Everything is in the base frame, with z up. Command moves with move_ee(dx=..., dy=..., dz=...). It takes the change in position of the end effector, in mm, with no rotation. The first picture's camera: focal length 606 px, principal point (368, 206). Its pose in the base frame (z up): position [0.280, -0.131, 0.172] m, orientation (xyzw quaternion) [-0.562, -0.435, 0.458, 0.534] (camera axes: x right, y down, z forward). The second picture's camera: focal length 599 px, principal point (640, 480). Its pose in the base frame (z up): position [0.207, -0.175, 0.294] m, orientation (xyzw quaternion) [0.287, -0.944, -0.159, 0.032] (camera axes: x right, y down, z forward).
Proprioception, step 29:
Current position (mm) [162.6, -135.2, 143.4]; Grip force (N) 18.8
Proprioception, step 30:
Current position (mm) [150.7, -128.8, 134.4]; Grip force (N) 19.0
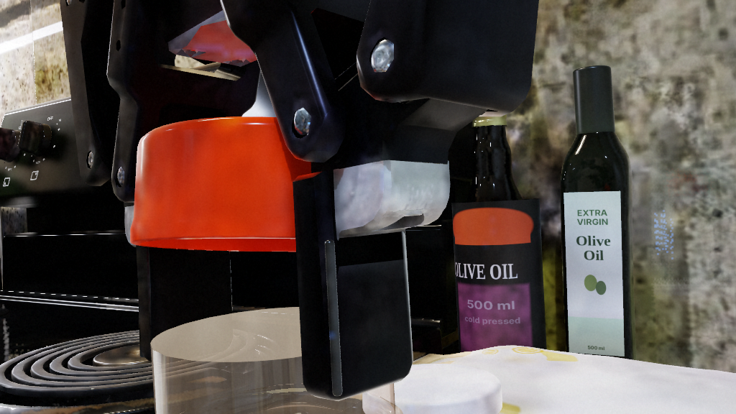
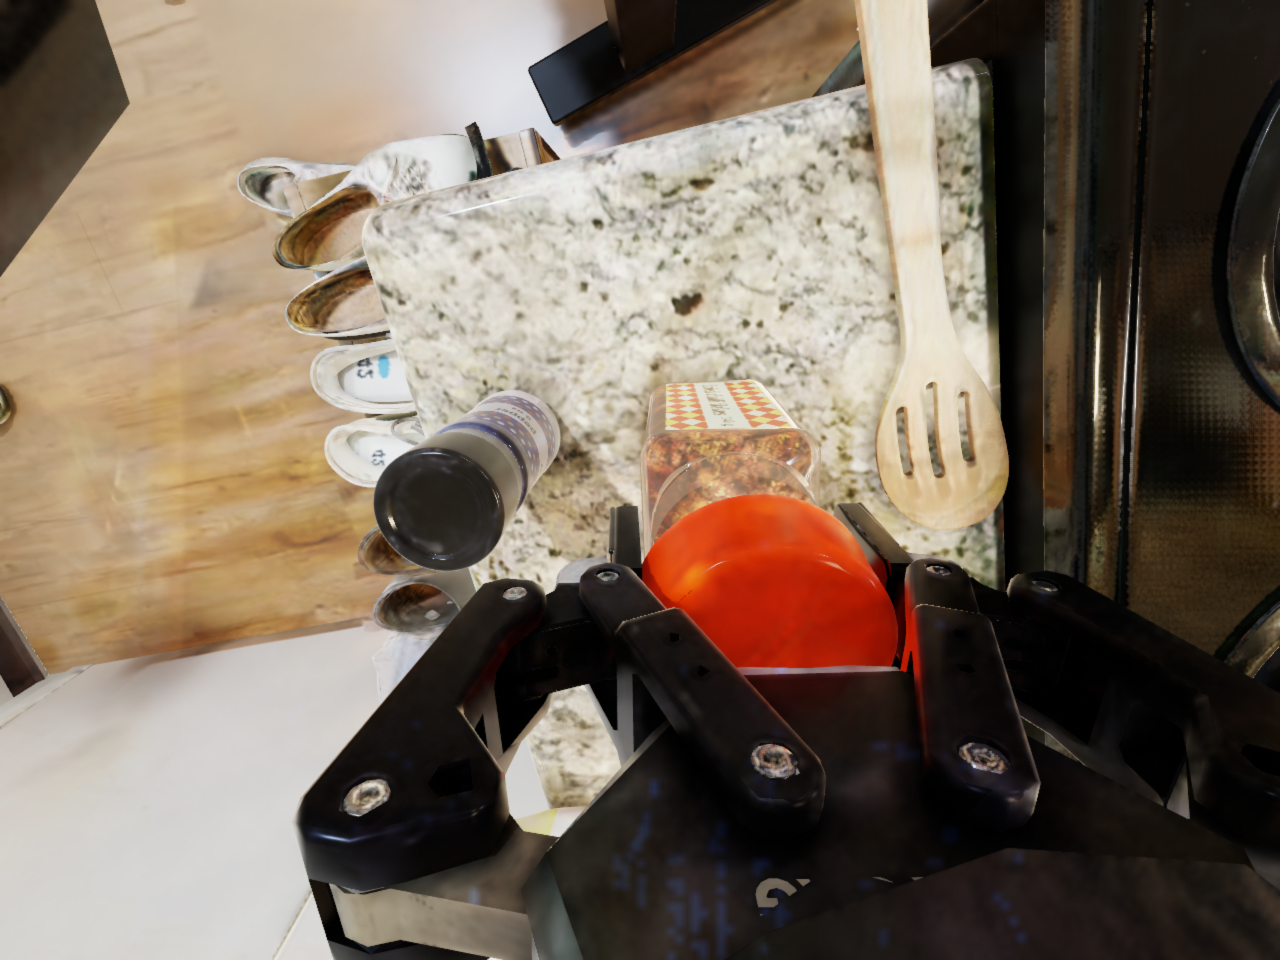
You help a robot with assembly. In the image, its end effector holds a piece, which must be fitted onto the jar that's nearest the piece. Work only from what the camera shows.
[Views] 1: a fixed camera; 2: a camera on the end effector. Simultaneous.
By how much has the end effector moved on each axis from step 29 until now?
[-11.9, 6.4, -9.0]
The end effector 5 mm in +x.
move_ee(dx=5.0, dy=0.0, dz=0.0)
